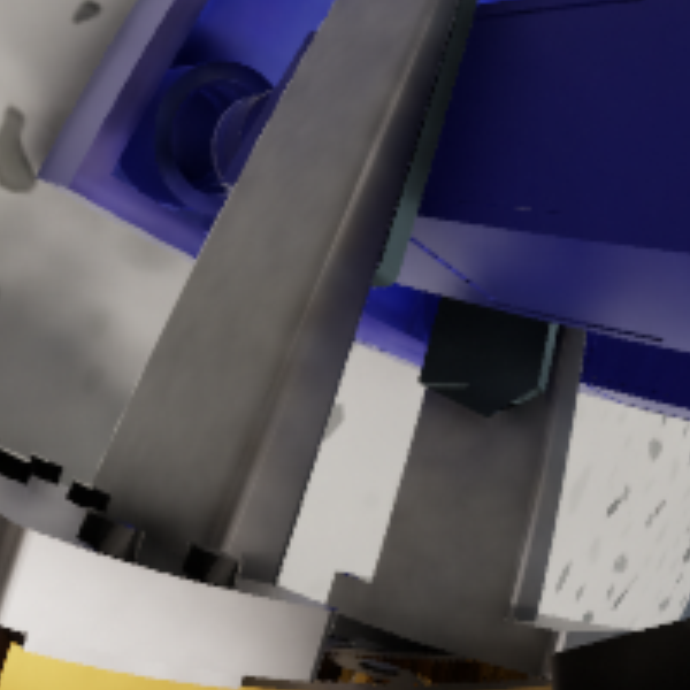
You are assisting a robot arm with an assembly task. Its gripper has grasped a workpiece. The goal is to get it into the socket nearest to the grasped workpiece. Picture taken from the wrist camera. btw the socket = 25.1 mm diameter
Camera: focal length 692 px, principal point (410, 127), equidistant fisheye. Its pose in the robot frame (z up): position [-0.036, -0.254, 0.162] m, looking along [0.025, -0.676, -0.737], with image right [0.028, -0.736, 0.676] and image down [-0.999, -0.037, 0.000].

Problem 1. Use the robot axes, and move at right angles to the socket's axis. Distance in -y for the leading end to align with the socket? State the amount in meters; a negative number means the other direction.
-0.002
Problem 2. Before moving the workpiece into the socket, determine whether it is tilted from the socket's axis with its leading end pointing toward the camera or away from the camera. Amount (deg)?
0°
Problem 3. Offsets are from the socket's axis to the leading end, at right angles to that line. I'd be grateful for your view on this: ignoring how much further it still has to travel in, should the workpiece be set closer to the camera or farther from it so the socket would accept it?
closer
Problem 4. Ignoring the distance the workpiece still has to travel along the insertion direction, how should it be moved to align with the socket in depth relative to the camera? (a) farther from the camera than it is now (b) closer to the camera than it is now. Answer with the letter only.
b
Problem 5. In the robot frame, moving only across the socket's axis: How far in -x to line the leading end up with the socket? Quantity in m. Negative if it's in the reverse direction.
-0.002
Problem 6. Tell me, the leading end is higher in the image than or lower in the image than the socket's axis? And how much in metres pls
lower, 0.002 m
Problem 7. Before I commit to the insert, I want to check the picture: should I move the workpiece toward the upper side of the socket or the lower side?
Move it toward the upper side in the picture.
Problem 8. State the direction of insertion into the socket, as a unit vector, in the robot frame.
[0.00, 0.00, -1.00]
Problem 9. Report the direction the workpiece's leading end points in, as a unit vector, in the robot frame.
[0.01, -0.01, -1.00]
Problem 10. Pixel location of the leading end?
(254, 148)
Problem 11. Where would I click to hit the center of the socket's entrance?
(225, 138)
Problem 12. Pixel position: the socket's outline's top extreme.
(228, 78)
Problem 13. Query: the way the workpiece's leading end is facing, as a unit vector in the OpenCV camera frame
[-0.67, -0.01, 0.74]
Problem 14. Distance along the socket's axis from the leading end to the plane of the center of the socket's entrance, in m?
0.008 m
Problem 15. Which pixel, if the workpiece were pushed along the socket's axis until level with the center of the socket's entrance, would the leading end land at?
(235, 147)
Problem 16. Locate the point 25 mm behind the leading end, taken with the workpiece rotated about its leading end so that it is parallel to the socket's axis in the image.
(326, 151)
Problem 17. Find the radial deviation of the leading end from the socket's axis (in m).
0.003 m
